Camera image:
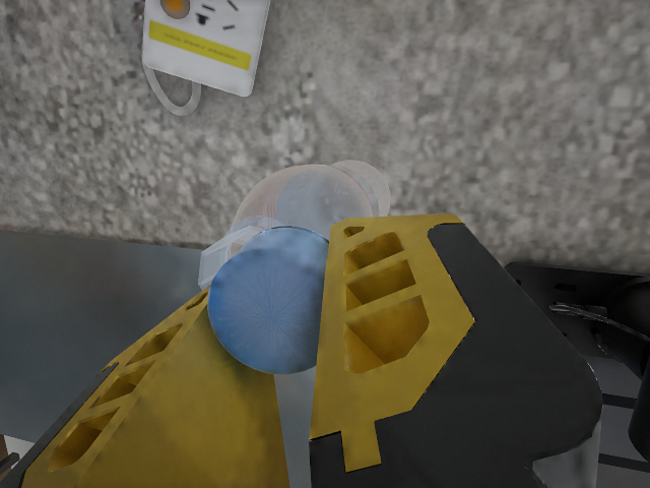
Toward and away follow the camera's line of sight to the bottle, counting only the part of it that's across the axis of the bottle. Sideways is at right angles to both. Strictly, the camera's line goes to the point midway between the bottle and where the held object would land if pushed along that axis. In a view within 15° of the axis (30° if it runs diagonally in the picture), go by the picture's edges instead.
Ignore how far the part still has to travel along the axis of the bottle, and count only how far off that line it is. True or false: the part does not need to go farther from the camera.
False
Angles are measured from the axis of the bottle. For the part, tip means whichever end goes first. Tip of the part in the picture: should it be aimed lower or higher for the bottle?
lower
